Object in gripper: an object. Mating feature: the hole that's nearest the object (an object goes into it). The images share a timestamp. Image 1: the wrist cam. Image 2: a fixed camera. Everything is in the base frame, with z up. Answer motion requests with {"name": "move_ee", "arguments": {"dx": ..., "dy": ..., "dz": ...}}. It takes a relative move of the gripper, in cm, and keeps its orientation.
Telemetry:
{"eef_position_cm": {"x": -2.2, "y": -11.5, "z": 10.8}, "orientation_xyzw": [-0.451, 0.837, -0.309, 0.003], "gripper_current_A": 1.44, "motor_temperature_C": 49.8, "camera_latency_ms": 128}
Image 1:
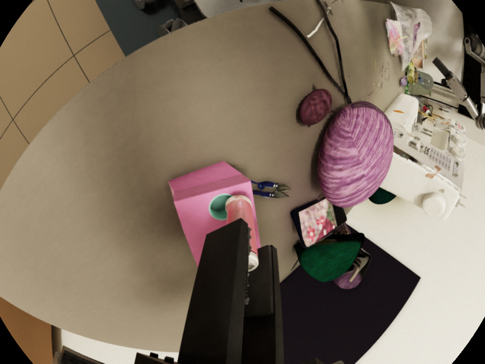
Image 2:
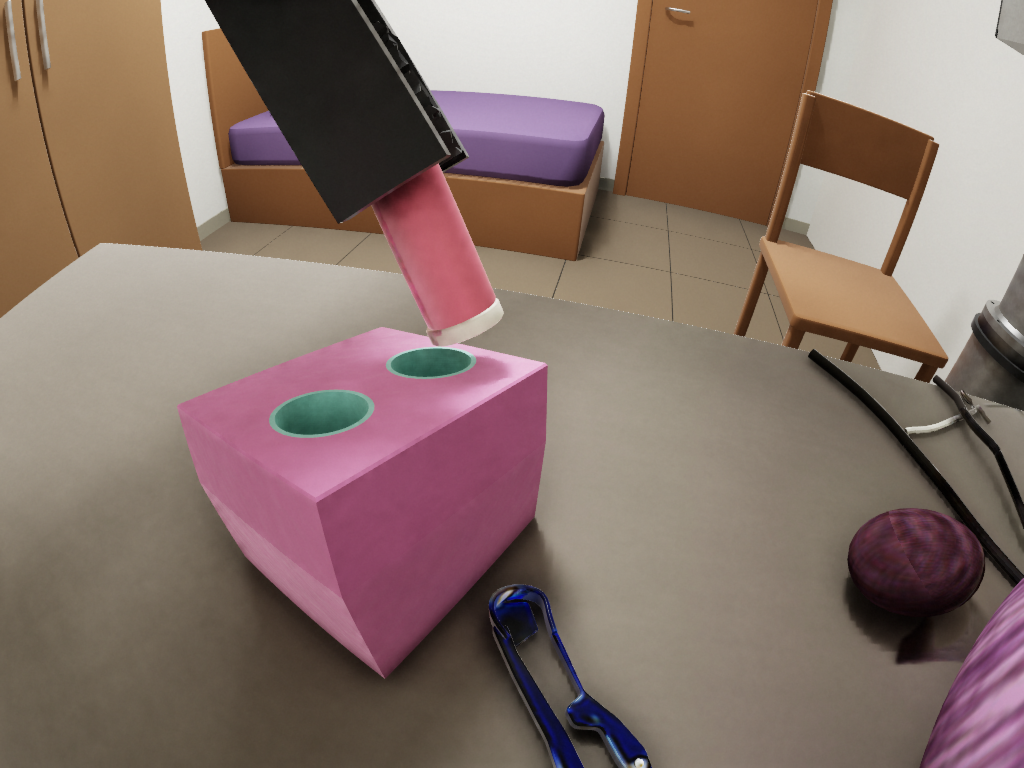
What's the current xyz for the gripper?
{"x": -2.2, "y": -11.5, "z": 10.8}
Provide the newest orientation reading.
[-0.451, 0.837, -0.309, 0.003]
